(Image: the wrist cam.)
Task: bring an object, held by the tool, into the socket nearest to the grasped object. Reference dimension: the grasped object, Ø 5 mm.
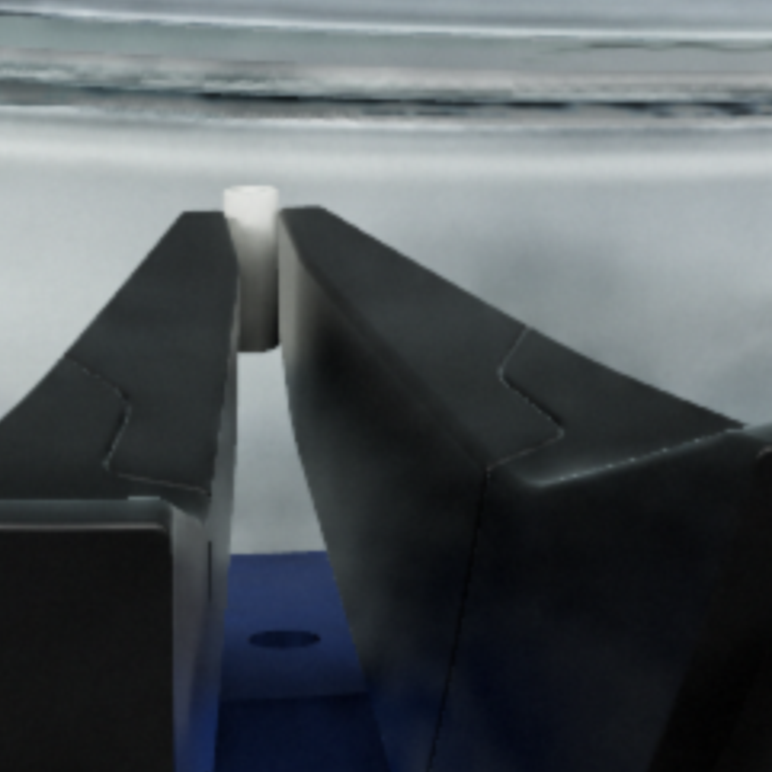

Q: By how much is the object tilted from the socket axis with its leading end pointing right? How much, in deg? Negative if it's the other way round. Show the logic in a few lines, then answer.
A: Leading end at (253, 346)
10 mm back along its center line: (251, 243)
If it were straight, that would be at (251, 240)
The difference has a component of 0.1 px right
At about 10.83 px/mm, that's 0.1 / 10.83 = 0.0 mm
Its tail end leans asin(0.0 / 10) = 0° that way
Final answer: 0

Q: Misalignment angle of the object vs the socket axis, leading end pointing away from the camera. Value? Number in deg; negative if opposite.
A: 16
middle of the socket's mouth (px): (283, 639)
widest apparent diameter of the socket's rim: 74 px
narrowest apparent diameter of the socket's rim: 19 px
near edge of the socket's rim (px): (284, 648)
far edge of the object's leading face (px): (253, 338)
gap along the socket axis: 28.8 mm
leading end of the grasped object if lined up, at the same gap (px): (282, 345)
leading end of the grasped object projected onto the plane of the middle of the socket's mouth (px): (253, 640)
